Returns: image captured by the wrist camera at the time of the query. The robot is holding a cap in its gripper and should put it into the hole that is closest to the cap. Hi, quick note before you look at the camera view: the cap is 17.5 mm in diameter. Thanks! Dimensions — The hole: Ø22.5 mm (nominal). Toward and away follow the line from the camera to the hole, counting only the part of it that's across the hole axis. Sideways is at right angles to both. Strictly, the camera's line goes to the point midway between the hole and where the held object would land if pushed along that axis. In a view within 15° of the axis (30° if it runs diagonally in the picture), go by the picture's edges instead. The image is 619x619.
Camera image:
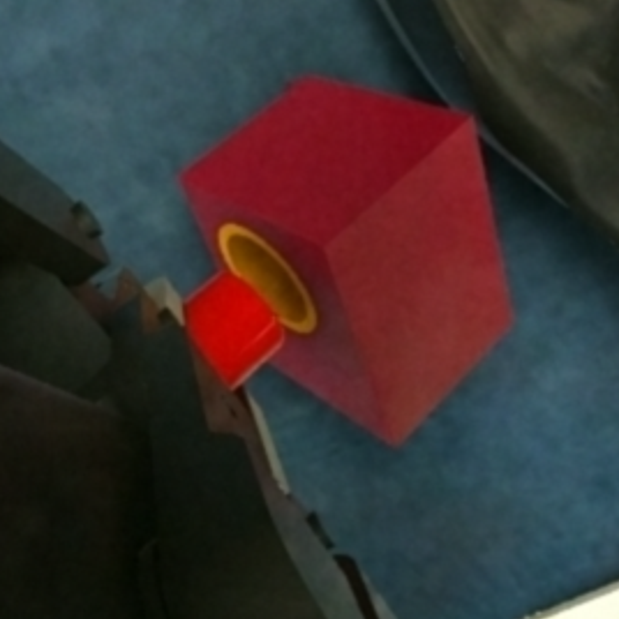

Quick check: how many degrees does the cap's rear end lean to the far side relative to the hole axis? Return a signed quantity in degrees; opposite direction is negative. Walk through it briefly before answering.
If it were straight, the cap would be seen about 71° from end-on
It's seen about 72° from end-on
Its rear end leans 72 - 71 = 1° to the far side, so its leading end points to the near side
=> 1
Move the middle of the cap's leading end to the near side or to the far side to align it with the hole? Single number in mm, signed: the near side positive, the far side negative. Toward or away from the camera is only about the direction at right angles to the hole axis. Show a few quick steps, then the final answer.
Leading end at (251, 306), hole at (265, 278)
Gap along the axis ≈ 9.7 mm
Pushed straight in, it lands at (287, 274)
Its miss has a component of 19.6 px to the near side
Scale that way ≈ 1.87 px/mm
Offset = 19.6 / 1.87 = 10.5 mm
=> -10.5
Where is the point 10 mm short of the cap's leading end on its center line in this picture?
(212, 341)
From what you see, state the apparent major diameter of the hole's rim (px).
113 px
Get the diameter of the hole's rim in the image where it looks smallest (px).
40 px
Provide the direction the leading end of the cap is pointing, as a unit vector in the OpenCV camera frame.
[0.75, -0.57, 0.34]
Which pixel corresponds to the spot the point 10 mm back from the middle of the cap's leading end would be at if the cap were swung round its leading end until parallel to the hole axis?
(212, 340)
